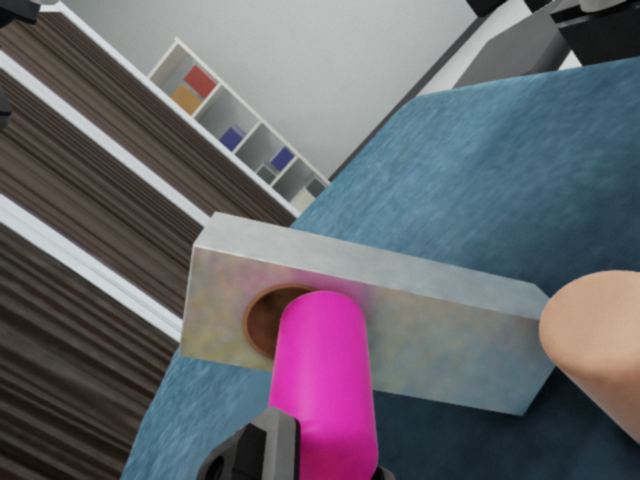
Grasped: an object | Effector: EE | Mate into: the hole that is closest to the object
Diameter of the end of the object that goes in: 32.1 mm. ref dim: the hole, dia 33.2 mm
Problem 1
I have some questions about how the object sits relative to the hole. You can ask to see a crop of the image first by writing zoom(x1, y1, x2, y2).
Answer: zoom(190, 160, 510, 480)
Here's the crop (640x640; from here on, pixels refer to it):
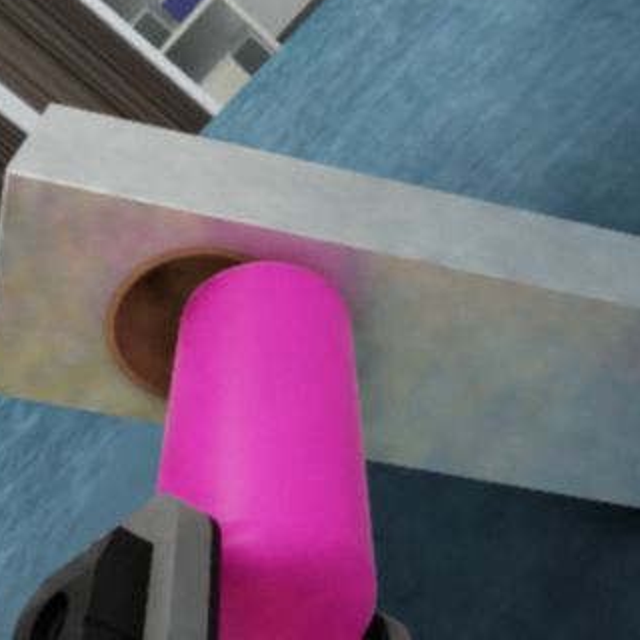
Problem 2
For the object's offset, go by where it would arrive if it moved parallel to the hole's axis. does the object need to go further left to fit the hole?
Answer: yes
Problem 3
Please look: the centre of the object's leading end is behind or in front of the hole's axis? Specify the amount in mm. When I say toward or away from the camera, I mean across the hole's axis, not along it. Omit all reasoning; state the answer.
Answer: in front, 1.3 mm
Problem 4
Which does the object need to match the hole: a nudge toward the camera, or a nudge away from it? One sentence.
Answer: It needs a nudge away from the camera.
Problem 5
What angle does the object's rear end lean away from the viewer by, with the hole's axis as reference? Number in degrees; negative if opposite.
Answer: 4
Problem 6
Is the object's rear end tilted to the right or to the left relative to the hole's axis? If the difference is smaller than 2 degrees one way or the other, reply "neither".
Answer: neither
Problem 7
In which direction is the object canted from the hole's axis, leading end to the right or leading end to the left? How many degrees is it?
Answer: right, 1 degree
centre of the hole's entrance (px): (203,330)
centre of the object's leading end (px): (265,330)
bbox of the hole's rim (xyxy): [114, 255, 291, 398]
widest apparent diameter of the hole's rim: 177 px
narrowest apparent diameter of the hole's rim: 143 px
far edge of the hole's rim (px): (203,399)
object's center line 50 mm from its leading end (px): (273,598)
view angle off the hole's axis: 37 degrees
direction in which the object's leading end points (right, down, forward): [-0.01, -0.47, 0.88]
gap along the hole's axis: 1.8 mm
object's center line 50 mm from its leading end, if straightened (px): (279,579)
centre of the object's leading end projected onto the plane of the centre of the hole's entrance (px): (265,324)
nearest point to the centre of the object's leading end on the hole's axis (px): (202,336)
